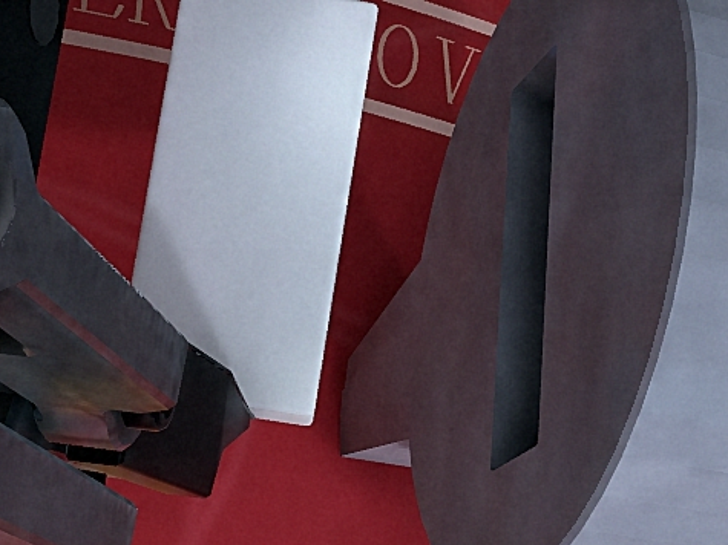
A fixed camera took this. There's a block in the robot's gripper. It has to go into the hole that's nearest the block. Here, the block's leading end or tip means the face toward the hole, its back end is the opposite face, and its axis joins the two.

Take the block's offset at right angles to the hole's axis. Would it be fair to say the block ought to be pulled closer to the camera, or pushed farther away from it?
pushed
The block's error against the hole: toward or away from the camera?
Toward
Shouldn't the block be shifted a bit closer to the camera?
No
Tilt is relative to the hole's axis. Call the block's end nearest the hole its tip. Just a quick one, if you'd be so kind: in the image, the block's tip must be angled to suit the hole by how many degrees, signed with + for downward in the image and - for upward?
+2°
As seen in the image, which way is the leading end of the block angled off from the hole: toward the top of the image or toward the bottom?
top
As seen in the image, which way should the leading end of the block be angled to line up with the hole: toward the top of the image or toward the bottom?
bottom
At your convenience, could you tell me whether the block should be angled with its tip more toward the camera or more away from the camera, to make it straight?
Away
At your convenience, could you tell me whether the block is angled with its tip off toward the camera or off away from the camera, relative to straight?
Toward
